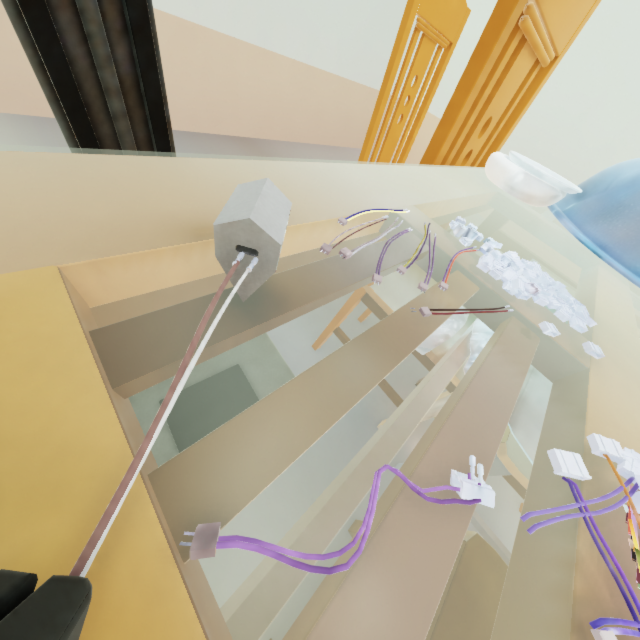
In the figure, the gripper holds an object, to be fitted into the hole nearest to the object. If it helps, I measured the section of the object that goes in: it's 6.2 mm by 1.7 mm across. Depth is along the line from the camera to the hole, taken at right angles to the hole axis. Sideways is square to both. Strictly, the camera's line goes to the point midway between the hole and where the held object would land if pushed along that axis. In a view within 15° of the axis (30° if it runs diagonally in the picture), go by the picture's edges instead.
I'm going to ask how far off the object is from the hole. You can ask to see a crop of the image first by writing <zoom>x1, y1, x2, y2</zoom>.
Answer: <zoom>190, 200, 310, 320</zoom>
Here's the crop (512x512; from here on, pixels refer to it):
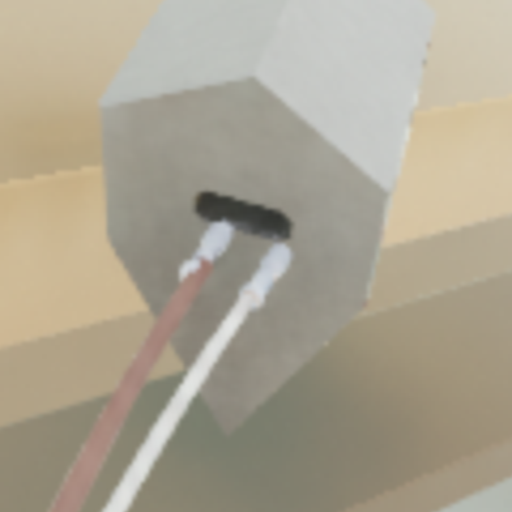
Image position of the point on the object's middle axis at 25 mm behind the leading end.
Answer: [130, 449]
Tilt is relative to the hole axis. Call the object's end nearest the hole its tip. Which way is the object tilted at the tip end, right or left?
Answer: Right
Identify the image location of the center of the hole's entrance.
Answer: [243, 216]
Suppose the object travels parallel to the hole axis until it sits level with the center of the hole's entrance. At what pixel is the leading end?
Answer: [262, 216]
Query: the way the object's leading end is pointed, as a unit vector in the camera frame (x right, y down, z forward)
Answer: [0.07, -0.70, 0.71]
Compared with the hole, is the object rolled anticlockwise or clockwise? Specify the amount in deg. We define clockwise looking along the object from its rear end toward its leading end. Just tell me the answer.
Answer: Clockwise, 1 degree
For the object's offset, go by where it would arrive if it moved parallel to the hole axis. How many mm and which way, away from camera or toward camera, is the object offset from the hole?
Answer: 0.9 mm toward the camera.
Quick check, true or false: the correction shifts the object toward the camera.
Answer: False
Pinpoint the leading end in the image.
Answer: [254, 238]
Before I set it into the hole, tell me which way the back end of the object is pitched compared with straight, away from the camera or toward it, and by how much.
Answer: Toward the camera by 6°
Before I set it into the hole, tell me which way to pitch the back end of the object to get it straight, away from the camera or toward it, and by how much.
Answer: Away from the camera by 6°
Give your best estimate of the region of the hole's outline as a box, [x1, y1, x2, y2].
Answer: [194, 192, 291, 240]
